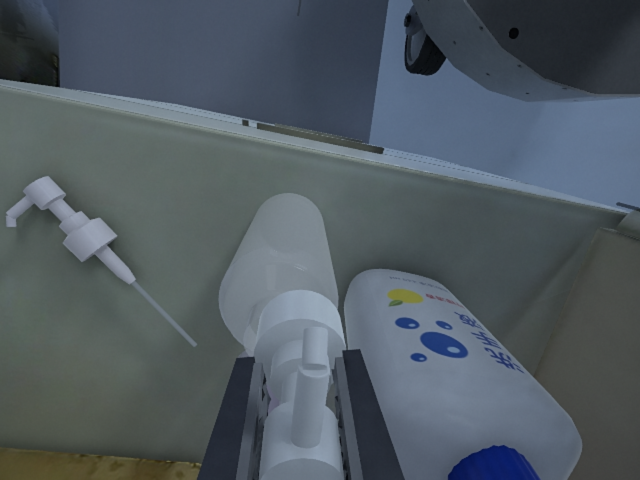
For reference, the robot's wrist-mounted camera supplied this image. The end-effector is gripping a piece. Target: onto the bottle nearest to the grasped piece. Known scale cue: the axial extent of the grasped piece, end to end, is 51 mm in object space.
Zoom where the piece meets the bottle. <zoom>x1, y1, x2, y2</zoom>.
<zoom>40, 90, 430, 480</zoom>
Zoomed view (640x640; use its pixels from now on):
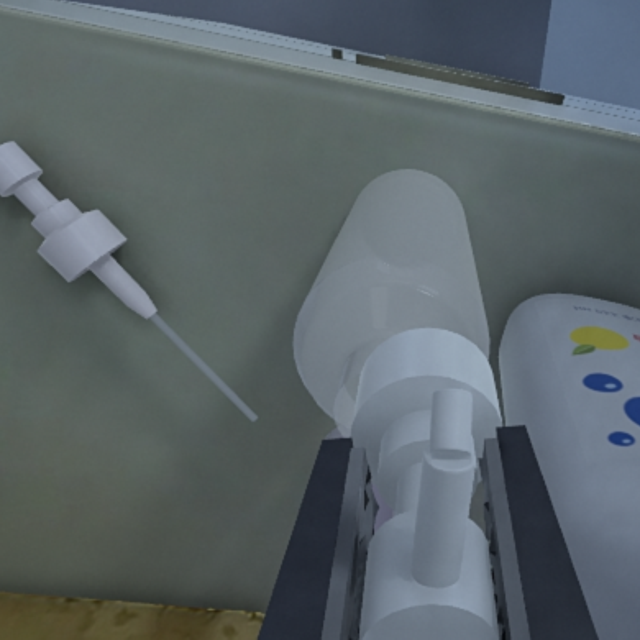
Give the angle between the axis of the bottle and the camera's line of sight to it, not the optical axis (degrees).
30°
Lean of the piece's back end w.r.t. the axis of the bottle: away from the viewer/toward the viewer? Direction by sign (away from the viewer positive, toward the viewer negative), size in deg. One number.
1
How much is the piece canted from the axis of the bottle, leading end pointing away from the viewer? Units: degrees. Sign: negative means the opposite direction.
-1
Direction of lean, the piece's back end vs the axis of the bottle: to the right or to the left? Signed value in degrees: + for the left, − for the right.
-1
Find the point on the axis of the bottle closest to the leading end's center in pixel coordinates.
[383, 416]
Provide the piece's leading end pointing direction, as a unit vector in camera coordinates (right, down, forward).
[-0.06, -0.33, 0.94]
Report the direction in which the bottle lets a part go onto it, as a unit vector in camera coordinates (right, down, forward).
[-0.04, -0.31, 0.95]
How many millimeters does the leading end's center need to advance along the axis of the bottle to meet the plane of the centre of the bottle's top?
14.7 mm
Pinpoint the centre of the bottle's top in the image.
[388, 376]
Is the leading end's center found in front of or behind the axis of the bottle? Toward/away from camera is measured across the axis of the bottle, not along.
In front
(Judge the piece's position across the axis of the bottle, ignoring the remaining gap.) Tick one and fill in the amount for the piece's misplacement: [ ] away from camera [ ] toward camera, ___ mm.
Toward camera, 7.0 mm
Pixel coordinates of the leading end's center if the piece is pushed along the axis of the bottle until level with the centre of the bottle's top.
[427, 348]
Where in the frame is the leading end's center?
[426, 385]
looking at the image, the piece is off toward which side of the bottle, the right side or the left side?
the right side
